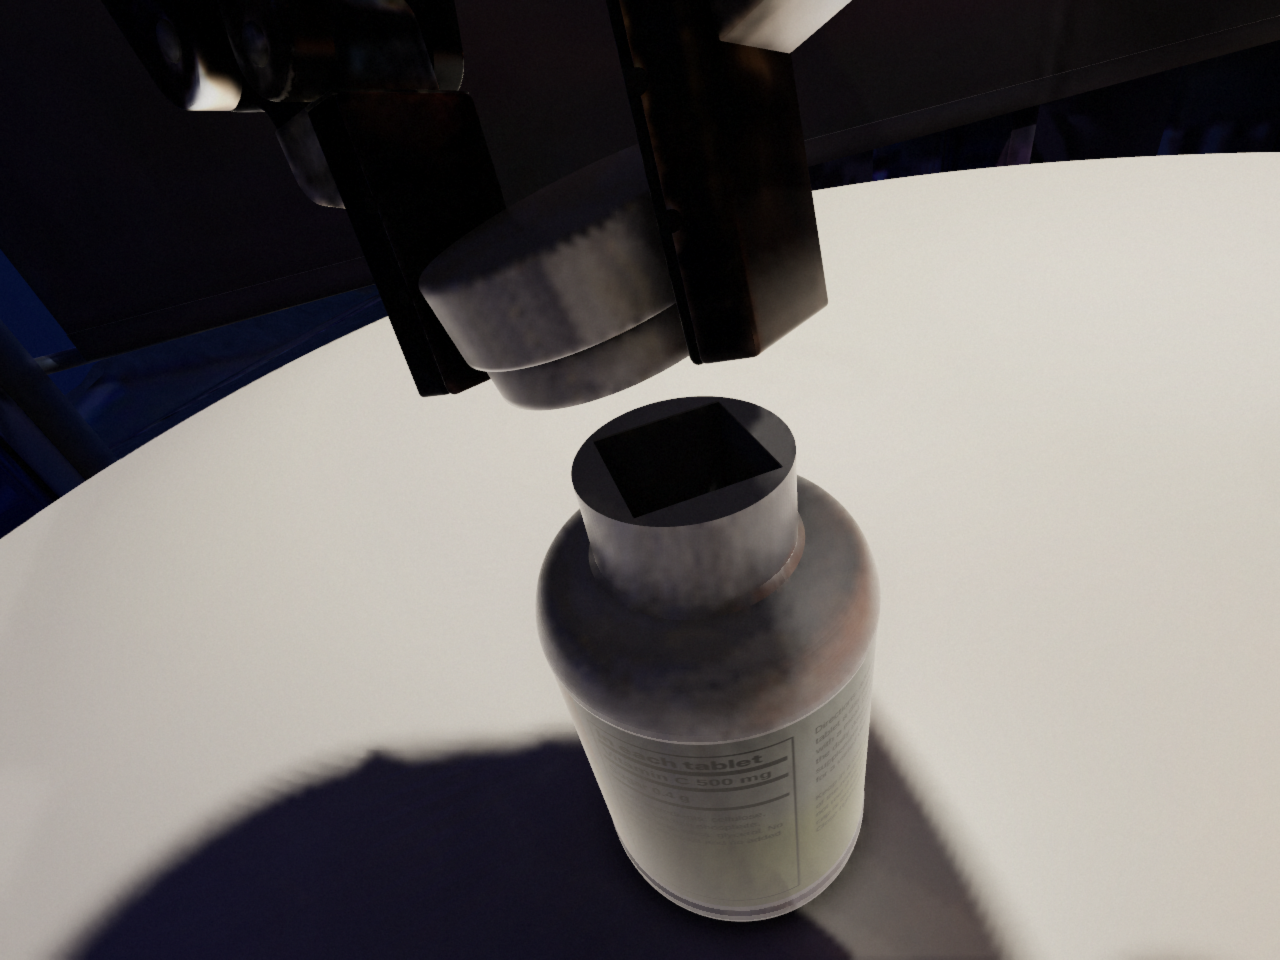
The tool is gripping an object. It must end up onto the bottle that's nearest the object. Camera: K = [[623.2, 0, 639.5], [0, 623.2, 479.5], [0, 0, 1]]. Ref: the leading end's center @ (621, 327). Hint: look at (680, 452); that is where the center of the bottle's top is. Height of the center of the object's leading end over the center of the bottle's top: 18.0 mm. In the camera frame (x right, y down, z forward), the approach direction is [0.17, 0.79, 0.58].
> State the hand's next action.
Tilt the object's tail end 14 deg right, pivoting on its leading end. Move the object 4.9 mm right and 4.9 mm toward the camera. Then push it straight on.
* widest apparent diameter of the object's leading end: 279 px
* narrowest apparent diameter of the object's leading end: 97 px
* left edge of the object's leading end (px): (501, 380)
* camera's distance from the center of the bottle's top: 8.9 cm
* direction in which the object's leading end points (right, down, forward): [0.40, 0.74, 0.54]
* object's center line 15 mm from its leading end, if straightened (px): (598, 208)
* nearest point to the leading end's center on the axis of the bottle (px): (661, 335)
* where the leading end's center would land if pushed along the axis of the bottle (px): (644, 440)
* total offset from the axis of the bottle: 6.9 mm
